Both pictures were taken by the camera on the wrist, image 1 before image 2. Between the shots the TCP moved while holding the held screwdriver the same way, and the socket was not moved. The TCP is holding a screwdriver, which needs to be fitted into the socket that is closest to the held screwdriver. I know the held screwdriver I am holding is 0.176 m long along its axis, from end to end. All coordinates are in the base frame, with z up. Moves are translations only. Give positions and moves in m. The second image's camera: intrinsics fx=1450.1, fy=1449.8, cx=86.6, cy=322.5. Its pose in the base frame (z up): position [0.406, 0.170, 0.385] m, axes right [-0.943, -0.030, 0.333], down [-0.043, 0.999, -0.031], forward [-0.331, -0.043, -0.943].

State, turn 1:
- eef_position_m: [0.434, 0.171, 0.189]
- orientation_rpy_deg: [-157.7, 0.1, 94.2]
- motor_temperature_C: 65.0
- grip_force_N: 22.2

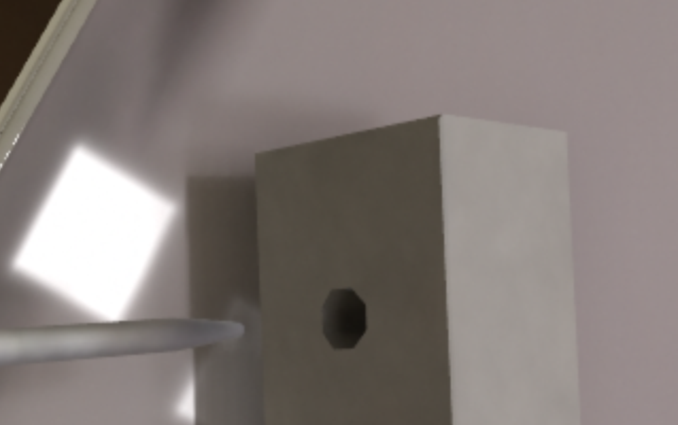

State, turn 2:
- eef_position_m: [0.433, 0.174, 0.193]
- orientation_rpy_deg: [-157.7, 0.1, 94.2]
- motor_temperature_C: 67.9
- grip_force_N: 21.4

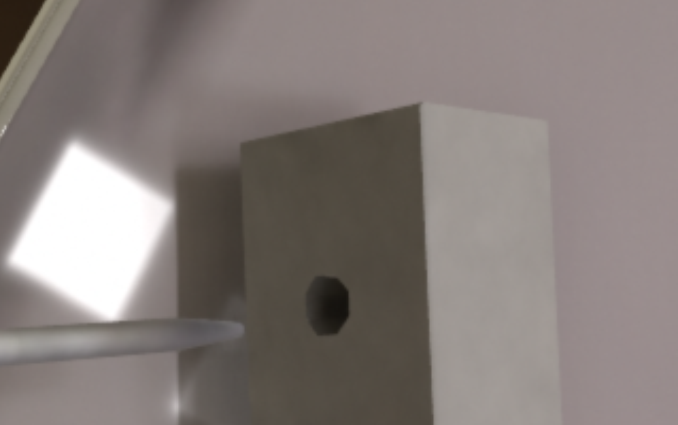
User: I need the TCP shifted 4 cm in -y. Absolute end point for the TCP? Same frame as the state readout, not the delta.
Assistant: [0.433, 0.134, 0.193]

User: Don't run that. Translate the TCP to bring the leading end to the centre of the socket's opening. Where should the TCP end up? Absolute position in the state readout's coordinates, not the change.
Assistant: [0.410, 0.168, 0.183]
